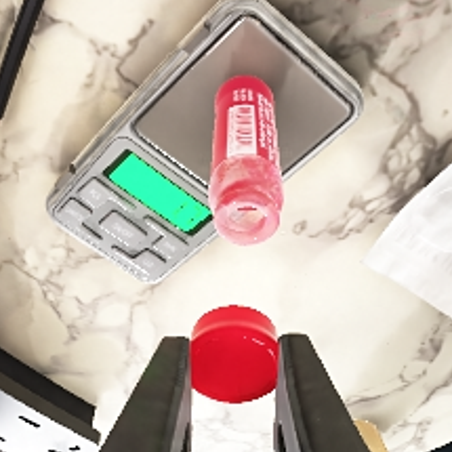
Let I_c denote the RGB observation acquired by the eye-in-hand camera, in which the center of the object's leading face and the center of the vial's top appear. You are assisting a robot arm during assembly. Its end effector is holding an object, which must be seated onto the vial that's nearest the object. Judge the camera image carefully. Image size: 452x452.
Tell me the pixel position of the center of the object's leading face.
(234, 338)
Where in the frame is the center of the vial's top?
(246, 223)
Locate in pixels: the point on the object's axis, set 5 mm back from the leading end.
(234, 354)
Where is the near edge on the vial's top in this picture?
(246, 197)
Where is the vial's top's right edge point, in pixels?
(280, 222)
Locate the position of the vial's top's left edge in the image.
(213, 223)
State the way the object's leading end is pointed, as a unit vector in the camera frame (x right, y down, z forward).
[0.00, -0.24, 0.97]
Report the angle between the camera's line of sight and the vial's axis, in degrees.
41°
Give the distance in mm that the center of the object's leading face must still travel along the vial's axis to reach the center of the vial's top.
35.4 mm
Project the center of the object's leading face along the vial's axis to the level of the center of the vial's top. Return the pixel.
(235, 218)
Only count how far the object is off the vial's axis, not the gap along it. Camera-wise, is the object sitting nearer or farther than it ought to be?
nearer
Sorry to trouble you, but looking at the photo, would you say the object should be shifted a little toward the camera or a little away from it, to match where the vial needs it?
away
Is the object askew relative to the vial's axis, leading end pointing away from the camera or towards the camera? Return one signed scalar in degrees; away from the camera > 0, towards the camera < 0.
+14
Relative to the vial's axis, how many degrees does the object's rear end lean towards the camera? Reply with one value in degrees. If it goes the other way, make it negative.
+14
